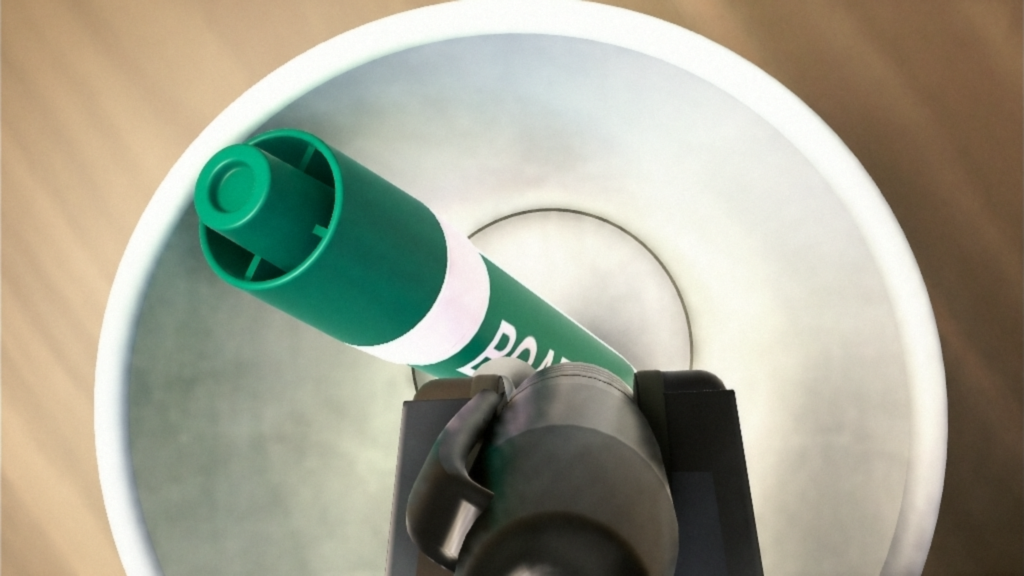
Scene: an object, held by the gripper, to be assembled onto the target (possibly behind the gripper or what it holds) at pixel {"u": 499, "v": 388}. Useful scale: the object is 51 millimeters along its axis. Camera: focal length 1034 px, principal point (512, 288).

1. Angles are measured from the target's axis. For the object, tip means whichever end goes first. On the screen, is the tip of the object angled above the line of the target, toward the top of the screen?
No
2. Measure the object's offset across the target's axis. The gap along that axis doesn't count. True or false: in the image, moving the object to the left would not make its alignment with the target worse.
True
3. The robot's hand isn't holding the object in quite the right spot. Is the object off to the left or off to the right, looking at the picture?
It's off to the right.
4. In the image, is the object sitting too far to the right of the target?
Yes
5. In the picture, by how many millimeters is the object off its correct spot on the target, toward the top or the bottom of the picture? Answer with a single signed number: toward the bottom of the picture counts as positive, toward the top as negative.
+1.2 mm
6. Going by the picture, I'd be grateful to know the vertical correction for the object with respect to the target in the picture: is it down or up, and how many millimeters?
Up, 1.2 mm
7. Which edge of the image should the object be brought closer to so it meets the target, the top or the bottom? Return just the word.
top
